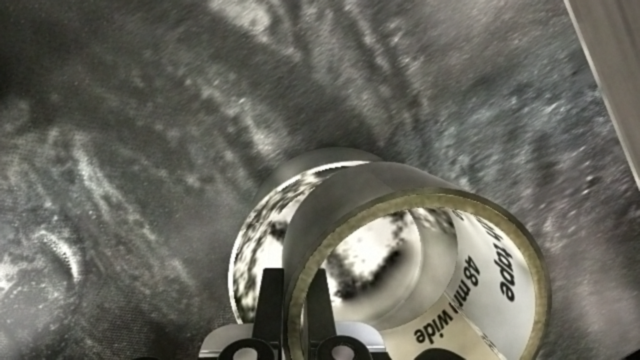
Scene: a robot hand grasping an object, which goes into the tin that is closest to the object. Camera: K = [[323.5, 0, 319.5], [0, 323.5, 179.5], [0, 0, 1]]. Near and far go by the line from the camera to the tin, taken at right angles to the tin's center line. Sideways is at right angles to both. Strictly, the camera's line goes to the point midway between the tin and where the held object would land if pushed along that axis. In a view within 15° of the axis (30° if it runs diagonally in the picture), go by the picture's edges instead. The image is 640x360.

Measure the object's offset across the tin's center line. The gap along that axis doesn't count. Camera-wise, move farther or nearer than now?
Farther
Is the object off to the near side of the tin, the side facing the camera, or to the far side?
near
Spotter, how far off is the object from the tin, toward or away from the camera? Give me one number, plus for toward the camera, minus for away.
+10.3 mm
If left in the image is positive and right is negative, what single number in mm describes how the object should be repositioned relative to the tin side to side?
+16.1 mm
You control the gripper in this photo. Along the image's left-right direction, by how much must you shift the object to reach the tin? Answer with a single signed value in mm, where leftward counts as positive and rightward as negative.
+16.1 mm
